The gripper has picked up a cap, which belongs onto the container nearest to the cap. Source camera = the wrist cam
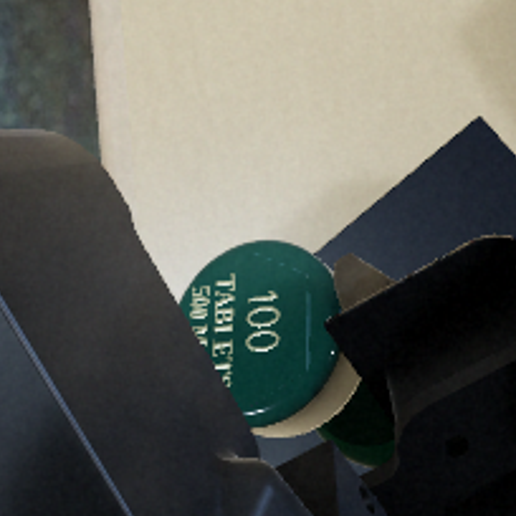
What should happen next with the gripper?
Tilt the cap's back end 6.6 degrees to the right and 13.9 degrees toward the bottom of the picture, pivoting on its leading end. Shift the cap 10.7 mm to the right and 9.7 mm toward the bottom of the picture. Then push it straight on.

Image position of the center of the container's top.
(364, 383)

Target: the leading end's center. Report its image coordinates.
(285, 347)

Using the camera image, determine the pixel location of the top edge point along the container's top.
(363, 321)

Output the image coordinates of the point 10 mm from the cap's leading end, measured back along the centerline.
(266, 337)

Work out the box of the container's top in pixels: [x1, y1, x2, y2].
[305, 321, 425, 446]

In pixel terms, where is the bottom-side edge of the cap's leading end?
(275, 438)

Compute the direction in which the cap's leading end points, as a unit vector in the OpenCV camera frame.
[0.37, 0.34, 0.86]

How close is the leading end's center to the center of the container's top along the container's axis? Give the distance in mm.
Hard to tell when looking along the axis: roughly 19 to 42 mm. A look from the side would help.

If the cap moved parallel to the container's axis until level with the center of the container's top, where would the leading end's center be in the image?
(323, 344)
